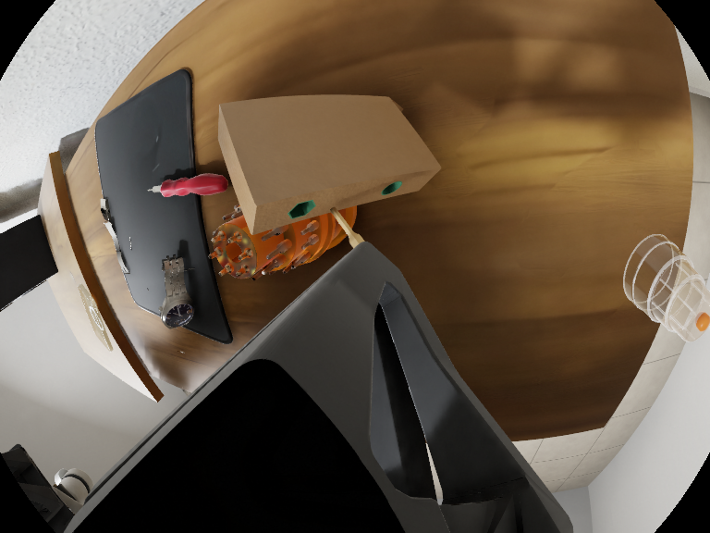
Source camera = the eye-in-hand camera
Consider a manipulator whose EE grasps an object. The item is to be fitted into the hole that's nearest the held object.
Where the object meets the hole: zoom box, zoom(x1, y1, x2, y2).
zoom(280, 140, 420, 280)
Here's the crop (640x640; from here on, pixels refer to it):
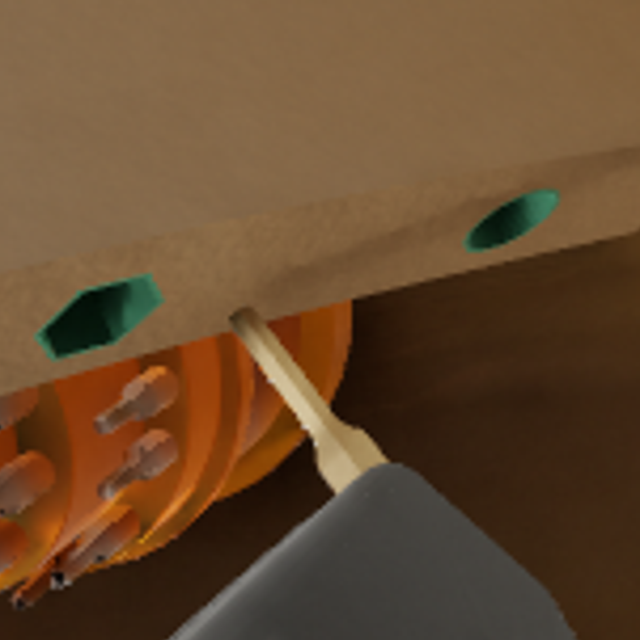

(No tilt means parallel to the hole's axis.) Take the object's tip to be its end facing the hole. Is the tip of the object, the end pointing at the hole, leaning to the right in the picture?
No

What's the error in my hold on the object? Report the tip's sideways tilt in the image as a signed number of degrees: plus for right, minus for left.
-9°

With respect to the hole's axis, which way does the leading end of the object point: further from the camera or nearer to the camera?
nearer

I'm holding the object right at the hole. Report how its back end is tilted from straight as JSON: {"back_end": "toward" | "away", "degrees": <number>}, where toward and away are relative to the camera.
{"back_end": "away", "degrees": 9}

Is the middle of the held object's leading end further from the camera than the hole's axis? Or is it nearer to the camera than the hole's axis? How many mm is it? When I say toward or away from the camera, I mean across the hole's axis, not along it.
6.7 mm further

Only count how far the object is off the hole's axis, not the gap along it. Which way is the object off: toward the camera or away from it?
Away from the camera, 6.7 mm.

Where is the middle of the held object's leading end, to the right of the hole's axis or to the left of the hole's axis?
right

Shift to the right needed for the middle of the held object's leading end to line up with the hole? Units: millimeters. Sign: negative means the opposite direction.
-7.4
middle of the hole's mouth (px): x=99, y=318
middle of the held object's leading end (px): x=235, y=308
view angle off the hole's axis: 66°
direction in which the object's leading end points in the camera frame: [-0.59, -0.81, 0.00]

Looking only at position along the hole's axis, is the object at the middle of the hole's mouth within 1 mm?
yes
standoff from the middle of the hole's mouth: 0.5 mm
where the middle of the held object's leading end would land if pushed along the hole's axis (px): x=231, y=302
